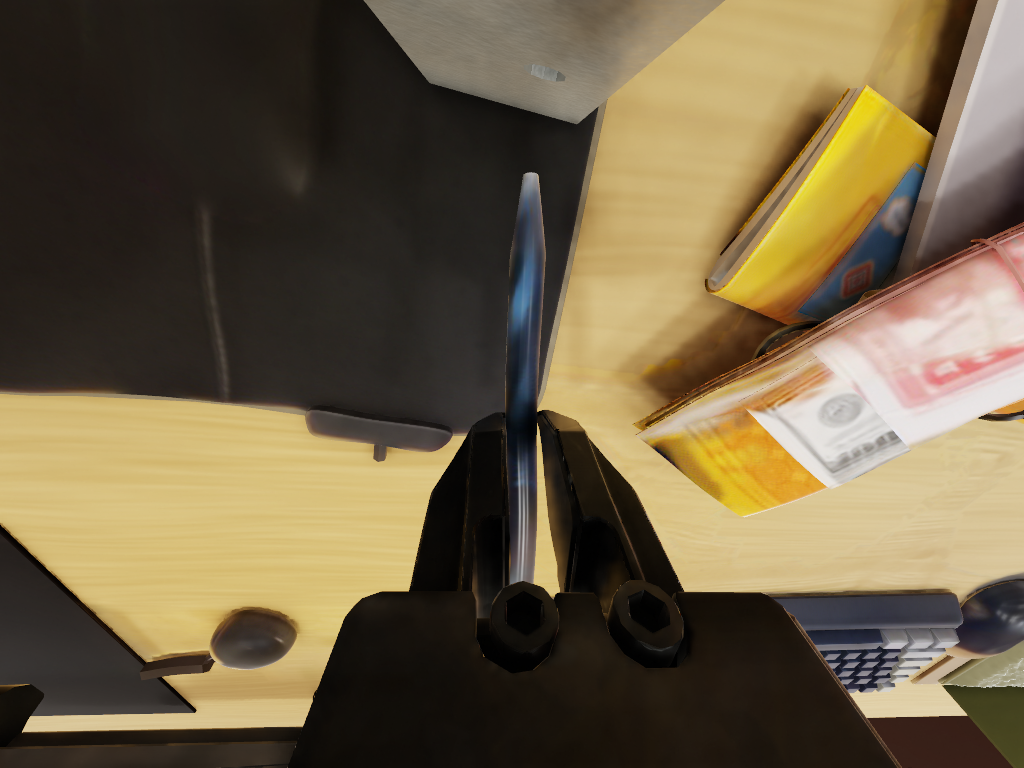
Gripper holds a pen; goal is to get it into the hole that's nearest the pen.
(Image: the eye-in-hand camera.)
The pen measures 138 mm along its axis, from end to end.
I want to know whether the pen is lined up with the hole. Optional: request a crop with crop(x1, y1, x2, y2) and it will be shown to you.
crop(350, 0, 730, 380)
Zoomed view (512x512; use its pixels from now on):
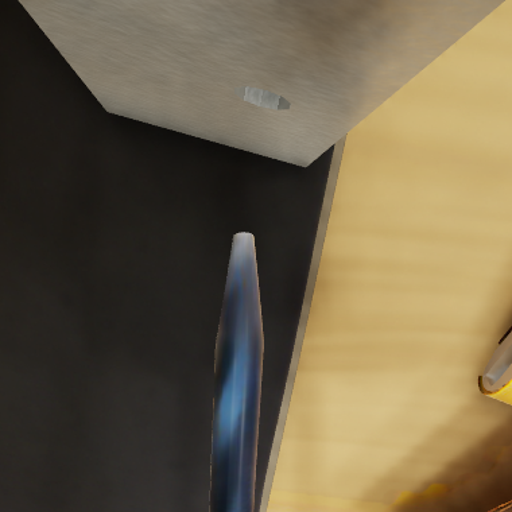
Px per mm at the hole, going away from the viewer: 1.6
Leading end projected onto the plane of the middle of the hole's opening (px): [273, 91]
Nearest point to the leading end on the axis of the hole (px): [234, 234]
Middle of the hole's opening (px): [262, 98]
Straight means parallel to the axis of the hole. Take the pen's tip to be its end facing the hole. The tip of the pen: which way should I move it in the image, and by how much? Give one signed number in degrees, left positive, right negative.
-12°
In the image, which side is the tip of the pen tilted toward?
Left
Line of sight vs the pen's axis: 72°
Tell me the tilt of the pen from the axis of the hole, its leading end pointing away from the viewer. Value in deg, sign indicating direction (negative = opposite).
17
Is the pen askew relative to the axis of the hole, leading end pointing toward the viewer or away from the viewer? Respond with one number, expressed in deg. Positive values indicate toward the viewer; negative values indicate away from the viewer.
-17
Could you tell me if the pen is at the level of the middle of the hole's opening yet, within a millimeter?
No
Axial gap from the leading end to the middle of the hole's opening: 21.5 mm
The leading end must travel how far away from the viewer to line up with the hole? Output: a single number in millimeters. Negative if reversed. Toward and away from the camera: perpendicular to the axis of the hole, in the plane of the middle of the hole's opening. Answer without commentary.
5.9
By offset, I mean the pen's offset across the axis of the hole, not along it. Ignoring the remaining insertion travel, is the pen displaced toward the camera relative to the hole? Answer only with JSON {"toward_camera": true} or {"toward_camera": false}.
{"toward_camera": true}
